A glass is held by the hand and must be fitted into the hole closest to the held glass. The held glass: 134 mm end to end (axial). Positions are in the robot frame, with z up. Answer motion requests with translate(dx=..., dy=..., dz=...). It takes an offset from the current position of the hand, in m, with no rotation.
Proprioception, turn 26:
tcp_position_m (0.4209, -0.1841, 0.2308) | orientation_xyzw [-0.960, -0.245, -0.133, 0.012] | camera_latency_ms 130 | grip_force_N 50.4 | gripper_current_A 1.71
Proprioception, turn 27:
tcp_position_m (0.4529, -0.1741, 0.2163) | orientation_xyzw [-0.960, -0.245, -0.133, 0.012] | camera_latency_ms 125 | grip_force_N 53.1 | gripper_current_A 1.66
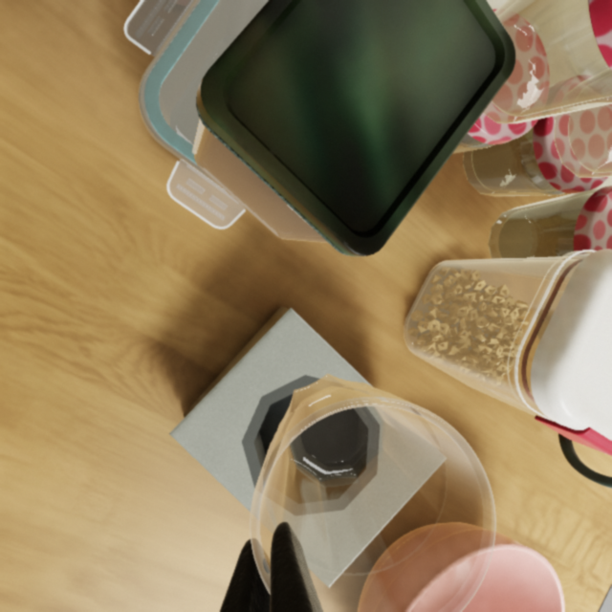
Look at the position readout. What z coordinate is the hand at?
0.2163 m

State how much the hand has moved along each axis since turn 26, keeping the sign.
(0.0320, 0.0100, -0.0145)
